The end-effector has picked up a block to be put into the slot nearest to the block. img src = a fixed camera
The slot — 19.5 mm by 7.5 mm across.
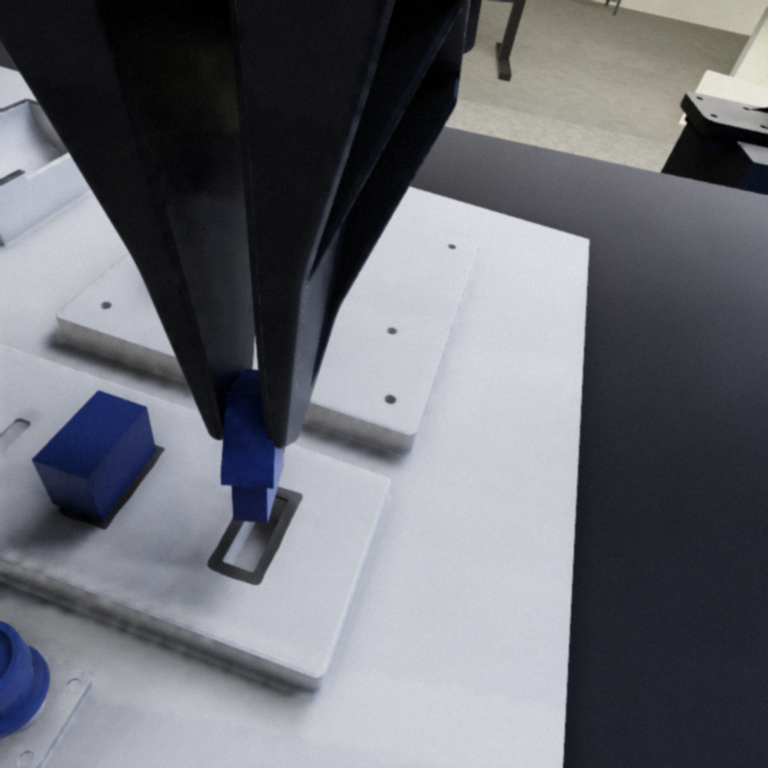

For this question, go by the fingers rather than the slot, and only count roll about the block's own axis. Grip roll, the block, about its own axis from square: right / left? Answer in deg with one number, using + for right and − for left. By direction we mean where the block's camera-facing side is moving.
6
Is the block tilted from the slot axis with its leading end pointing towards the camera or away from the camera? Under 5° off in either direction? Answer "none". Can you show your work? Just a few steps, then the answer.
If it were straight, the block would be seen about 33° from end-on
It's seen about 51° from end-on
Its back end leans 51 - 33 = 18° away from the camera, so its leading end points towards the camera
Final answer: towards
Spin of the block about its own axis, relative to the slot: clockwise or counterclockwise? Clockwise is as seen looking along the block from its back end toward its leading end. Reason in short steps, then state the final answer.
Across its leading end, its midline runs from (244, 490) to (276, 492)
Matched to the slot, that would run from (245, 487) to (275, 494)
So it's rolled about 14° counterclockwise
Final answer: counterclockwise
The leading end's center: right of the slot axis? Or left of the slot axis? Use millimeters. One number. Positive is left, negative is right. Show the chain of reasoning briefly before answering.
Leading end at (260, 491), slot at (257, 529)
Gap along the axis ≈ 14.8 mm
Pushed straight in, it lands at (260, 527)
Its miss has a component of 3.0 px right
Scale that way ≈ 4.54 px/mm
Offset = 3.0 / 4.54 = 0.7 mm
Final answer: -0.7
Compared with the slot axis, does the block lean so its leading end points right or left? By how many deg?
right, 1°
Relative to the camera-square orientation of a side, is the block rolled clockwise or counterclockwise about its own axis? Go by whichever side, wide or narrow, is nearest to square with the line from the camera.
clockwise
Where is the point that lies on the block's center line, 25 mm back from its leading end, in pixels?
(257, 385)
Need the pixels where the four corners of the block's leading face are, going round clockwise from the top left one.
(253, 463), (283, 466), (267, 522), (233, 520)
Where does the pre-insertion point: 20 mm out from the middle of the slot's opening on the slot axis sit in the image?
(256, 478)
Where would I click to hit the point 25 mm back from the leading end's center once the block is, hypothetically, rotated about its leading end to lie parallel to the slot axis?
(260, 413)
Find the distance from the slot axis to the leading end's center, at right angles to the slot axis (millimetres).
0.8 mm
